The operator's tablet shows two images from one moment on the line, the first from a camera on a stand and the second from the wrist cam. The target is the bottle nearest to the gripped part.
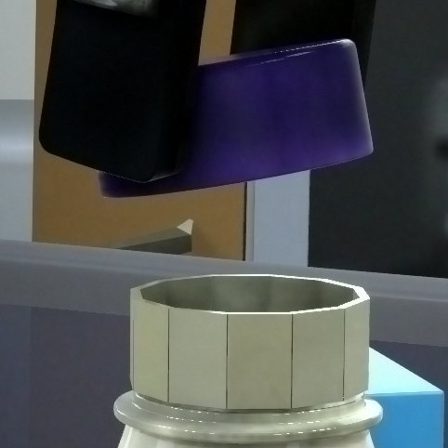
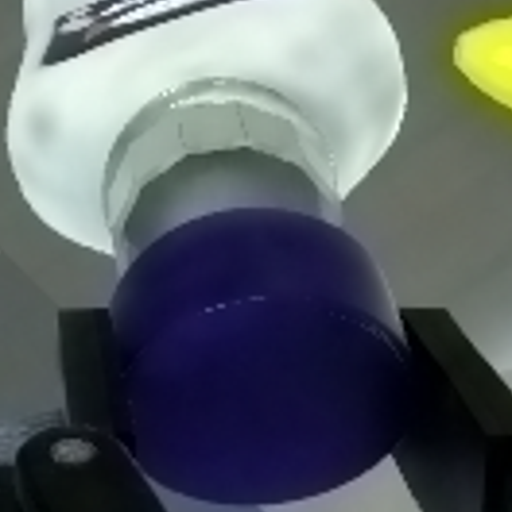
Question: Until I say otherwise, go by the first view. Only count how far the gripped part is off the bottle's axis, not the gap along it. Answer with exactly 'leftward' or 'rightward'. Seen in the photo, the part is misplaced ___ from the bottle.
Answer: leftward
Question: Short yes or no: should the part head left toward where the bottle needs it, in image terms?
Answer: No
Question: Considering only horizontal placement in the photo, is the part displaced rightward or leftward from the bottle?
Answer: It's displaced leftward.
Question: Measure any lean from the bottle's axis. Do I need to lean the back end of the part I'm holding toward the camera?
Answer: Yes.
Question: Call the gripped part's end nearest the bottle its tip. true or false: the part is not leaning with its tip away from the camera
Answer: true
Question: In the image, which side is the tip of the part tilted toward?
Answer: Right
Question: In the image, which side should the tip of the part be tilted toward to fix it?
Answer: Left
